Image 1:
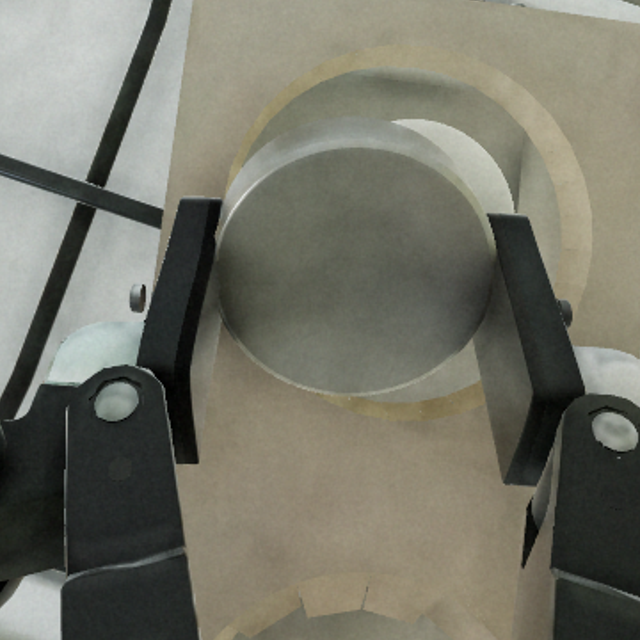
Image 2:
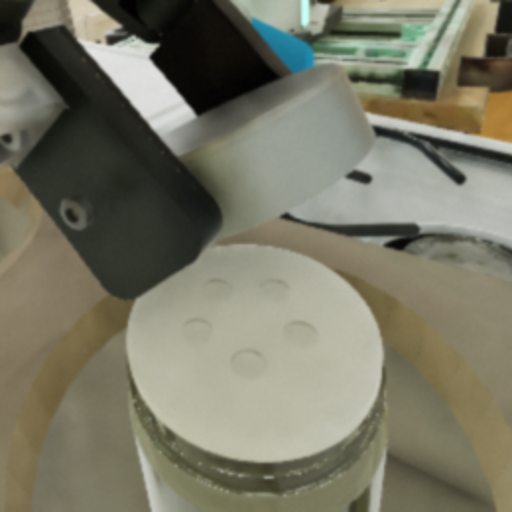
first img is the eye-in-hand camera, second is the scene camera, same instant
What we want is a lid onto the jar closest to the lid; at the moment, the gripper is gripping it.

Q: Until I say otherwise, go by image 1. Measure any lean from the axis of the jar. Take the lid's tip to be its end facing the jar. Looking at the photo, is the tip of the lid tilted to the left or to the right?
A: To the right.
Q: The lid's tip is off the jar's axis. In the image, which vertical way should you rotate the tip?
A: Down
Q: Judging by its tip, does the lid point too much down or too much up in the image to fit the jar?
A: up
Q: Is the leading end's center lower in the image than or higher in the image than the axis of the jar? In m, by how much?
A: lower, 0.0048 m
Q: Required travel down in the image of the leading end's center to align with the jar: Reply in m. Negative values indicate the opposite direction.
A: -0.0048
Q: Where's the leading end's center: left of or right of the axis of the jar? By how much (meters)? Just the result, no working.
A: left, 0.0165 m
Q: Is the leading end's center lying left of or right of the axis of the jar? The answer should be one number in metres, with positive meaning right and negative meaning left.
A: -0.0165
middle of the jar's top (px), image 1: [418, 218]
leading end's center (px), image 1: [348, 241]
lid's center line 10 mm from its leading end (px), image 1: [352, 268]
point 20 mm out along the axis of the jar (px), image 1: [451, 211]
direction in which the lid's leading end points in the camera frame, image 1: [0.01, -0.33, 0.95]
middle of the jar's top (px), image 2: [246, 319]
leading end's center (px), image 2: [248, 185]
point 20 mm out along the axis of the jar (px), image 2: [239, 217]
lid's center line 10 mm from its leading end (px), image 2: [223, 135]
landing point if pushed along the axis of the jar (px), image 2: [251, 249]
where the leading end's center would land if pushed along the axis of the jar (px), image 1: [334, 243]
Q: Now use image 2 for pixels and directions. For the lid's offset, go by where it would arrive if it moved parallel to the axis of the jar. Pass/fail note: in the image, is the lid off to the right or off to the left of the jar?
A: Off to the right
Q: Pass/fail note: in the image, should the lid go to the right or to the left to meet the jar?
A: To the left
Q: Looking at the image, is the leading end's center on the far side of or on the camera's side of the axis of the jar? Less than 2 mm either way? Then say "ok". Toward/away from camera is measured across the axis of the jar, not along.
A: far side
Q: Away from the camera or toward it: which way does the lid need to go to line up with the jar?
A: toward
